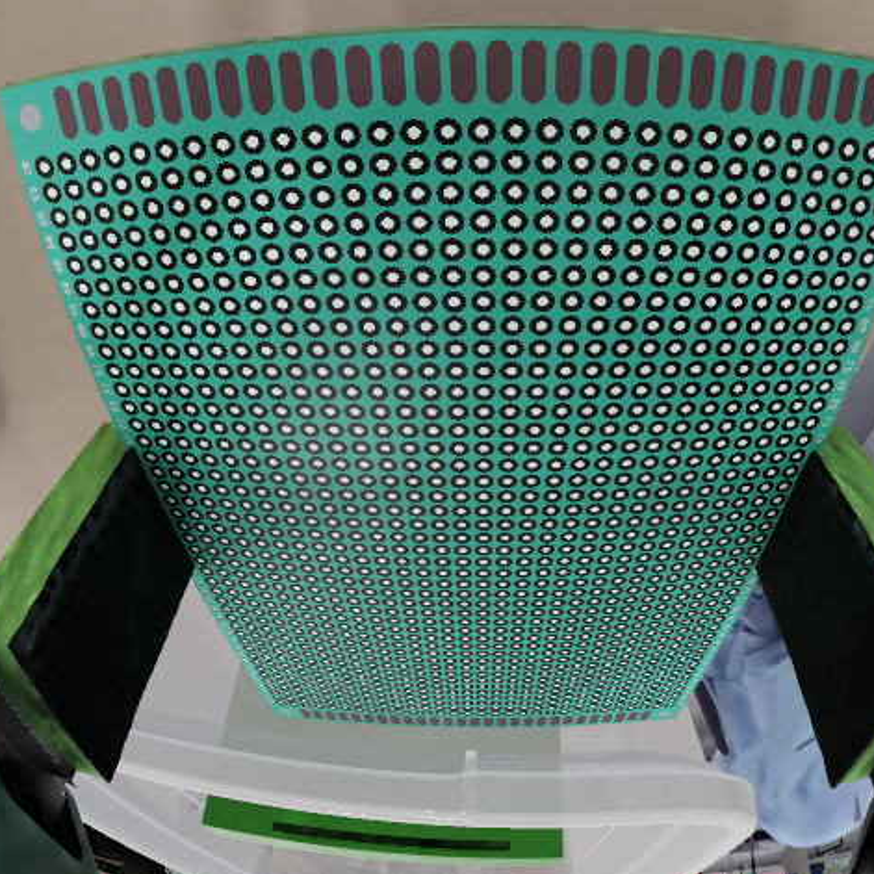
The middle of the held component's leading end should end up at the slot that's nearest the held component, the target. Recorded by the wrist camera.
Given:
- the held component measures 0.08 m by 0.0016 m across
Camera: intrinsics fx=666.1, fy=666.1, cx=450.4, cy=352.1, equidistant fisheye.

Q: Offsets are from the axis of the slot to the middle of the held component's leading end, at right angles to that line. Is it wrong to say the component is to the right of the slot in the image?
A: No
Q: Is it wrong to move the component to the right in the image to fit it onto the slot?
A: Yes
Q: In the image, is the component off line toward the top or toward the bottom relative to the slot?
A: Toward the top
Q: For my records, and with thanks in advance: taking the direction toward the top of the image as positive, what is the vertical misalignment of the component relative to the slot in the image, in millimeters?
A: +2.1 mm
